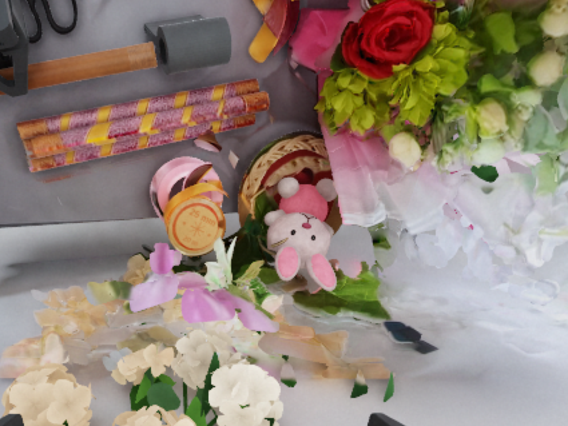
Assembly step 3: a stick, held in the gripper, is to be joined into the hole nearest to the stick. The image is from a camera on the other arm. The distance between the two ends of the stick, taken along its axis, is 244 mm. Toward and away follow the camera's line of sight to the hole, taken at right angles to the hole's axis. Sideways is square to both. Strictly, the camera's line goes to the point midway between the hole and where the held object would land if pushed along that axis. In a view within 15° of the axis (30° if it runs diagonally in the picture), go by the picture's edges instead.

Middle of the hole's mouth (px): (162, 51)
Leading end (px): (155, 54)
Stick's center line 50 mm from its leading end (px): (97, 64)
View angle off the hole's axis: 76 degrees
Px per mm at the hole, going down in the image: 1.4
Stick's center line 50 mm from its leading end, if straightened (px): (97, 64)
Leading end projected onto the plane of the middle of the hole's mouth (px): (165, 52)
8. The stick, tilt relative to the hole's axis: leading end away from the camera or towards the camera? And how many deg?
Towards, 9 degrees
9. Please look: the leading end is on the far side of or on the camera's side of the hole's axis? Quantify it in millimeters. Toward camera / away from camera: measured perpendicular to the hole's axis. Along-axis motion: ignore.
Unclear from this view: somewhere between 21.0 mm to the camera's side and 1.0 mm to the camera's side. I'd look again from closer, or from another side.
